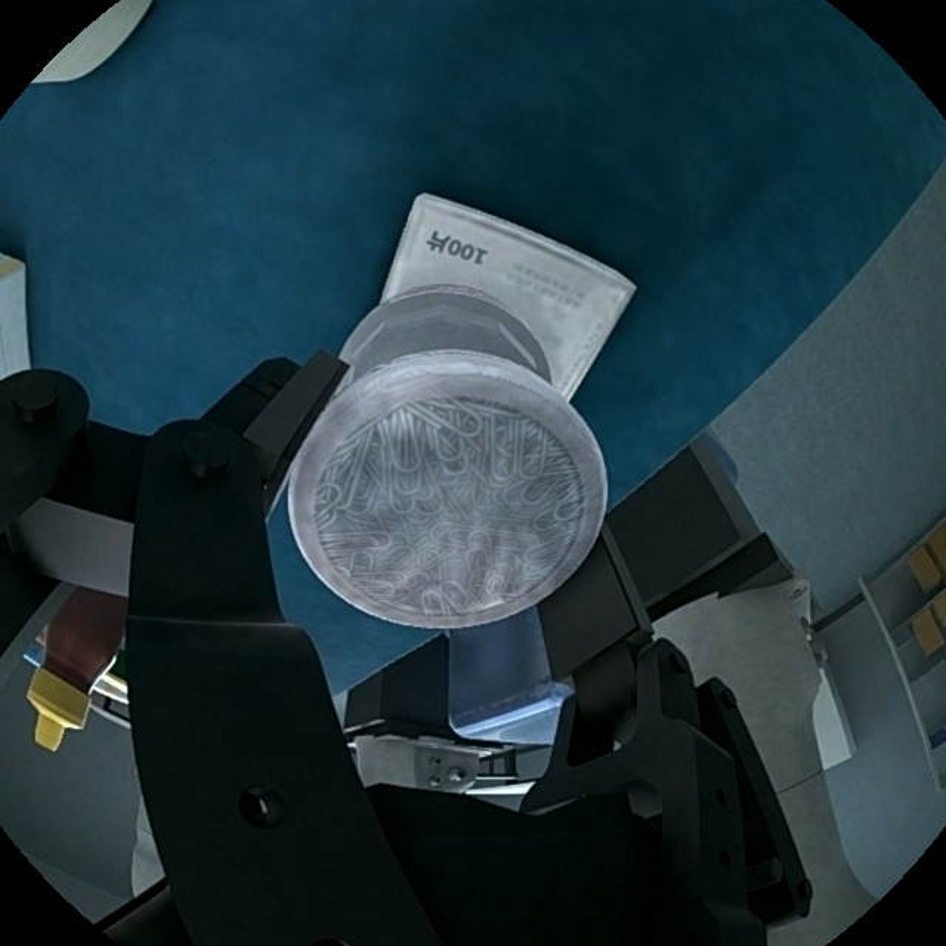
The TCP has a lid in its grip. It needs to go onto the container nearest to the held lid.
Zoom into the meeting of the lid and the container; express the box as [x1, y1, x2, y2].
[250, 230, 690, 670]
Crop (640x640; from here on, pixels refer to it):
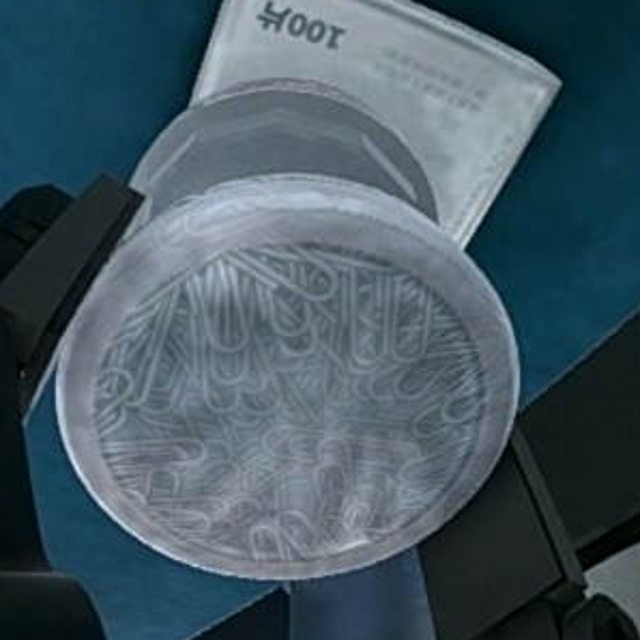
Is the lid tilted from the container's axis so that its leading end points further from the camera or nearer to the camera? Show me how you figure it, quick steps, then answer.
Leading end at (288, 391)
10 mm back along its center line: (292, 434)
If it were straight, that would be at (286, 446)
The difference has a component of 10.5 px nearer to the camera
At about 4.89 px/mm, that's 10.5 / 4.89 = 2.1 mm
Its rear end leans asin(2.1 / 10) = 12° that way, so its leading end points further from the camera
Answer: Further
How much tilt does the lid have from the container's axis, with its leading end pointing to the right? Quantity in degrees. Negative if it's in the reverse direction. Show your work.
Leading end at (288, 391)
10 mm back along its center line: (292, 434)
If it were straight, that would be at (286, 446)
The difference has a component of 5.7 px to the right
At about 7.7 px/mm, that's 5.7 / 7.7 = 0.7 mm
Its rear end leans asin(0.7 / 10) = 4° that way, so its leading end points to the left
Answer: -4
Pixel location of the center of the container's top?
(277, 269)
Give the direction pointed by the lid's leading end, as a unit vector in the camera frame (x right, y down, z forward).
[-0.11, -0.50, 0.86]
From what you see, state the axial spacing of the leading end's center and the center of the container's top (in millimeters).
31.0
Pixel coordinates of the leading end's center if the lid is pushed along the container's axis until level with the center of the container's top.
(293, 269)
